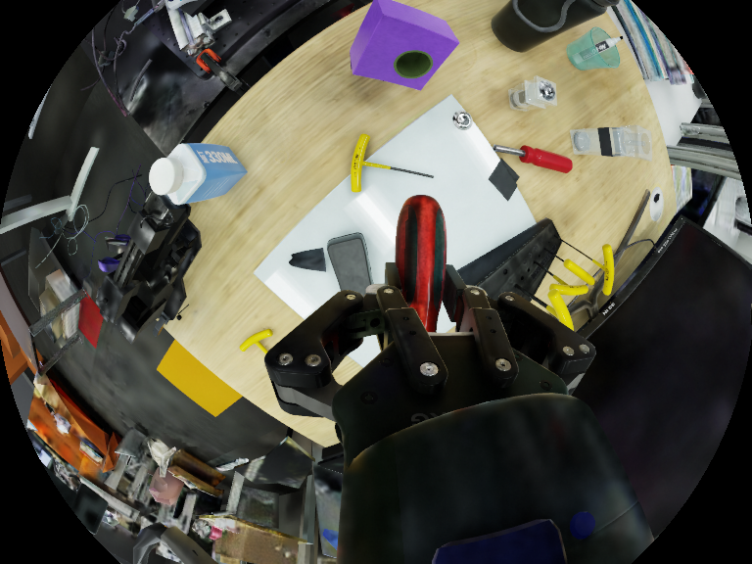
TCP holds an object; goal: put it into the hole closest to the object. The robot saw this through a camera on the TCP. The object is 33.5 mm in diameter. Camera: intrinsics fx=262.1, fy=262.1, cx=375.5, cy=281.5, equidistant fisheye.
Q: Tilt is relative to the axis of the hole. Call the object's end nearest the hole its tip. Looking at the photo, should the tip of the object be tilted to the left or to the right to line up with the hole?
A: To the left.
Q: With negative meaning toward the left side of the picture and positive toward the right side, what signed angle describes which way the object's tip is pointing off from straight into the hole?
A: +9°
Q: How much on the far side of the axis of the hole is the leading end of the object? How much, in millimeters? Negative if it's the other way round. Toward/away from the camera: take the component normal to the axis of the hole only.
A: -21.5
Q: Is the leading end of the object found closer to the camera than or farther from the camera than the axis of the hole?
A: closer
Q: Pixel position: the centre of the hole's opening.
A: (413, 64)
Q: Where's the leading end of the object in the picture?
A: (421, 197)
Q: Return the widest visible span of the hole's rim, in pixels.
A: 34
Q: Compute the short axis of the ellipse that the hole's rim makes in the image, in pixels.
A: 25
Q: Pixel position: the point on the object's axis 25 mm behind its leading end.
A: (421, 232)
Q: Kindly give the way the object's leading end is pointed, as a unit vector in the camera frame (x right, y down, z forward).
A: [0.05, -0.99, 0.09]
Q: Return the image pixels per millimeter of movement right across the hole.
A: 1.0
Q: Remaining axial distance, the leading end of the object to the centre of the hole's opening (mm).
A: 165.8 mm
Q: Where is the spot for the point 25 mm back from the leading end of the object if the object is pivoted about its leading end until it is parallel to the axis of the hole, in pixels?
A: (427, 232)
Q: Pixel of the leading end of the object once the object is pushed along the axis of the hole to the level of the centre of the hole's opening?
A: (388, 54)
